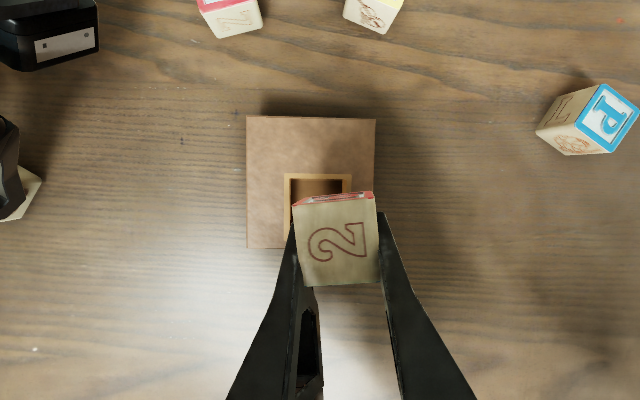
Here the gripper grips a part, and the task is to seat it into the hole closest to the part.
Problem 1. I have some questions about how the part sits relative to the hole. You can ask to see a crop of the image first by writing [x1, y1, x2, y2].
[270, 140, 420, 290]
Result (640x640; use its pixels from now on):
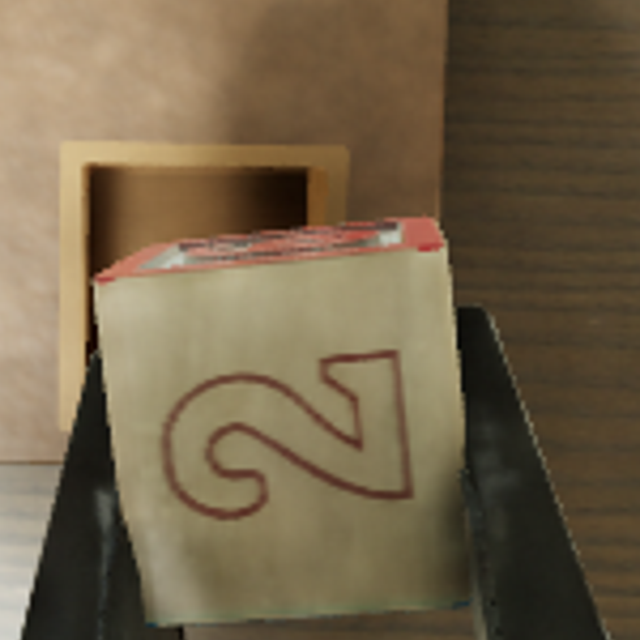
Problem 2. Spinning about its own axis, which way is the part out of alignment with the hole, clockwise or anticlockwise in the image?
It's out anticlockwise.
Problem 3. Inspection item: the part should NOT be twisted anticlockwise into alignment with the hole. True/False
True
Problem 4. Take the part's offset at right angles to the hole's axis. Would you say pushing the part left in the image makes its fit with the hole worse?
No
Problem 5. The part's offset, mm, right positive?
9 mm
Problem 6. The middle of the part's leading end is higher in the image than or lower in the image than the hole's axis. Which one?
lower
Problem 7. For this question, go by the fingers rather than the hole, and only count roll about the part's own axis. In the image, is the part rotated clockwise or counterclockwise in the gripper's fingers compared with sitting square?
clockwise
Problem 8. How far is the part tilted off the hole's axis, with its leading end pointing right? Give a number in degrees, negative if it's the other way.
10
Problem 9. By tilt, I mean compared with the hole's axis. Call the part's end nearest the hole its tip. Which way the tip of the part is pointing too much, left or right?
It points too much to the right.
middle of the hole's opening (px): (202,289)
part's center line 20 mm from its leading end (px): (291,415)
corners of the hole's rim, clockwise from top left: (81,163), (327,167), (320,411), (79,410)
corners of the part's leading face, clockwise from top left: (152,243), (429,215), (457,502), (185,521)
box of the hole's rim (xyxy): [79, 163, 327, 411]
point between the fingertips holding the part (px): (293,342)
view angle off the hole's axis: 7 degrees
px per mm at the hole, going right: 7.7
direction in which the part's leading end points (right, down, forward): [0.13, -0.11, 0.99]
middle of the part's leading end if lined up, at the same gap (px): (217,326)
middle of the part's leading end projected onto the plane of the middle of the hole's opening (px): (272,326)
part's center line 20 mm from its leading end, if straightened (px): (332,412)
